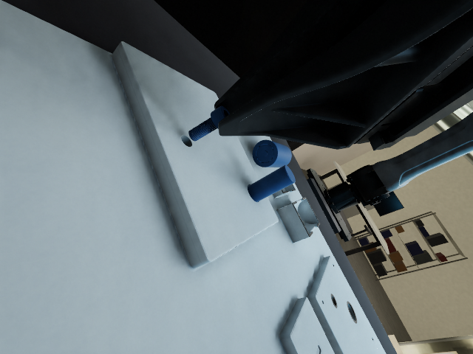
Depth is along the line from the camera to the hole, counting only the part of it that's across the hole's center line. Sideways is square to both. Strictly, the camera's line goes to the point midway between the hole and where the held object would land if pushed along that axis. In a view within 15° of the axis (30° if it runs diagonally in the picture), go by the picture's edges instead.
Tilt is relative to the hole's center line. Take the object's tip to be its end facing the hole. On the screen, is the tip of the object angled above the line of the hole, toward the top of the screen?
Yes
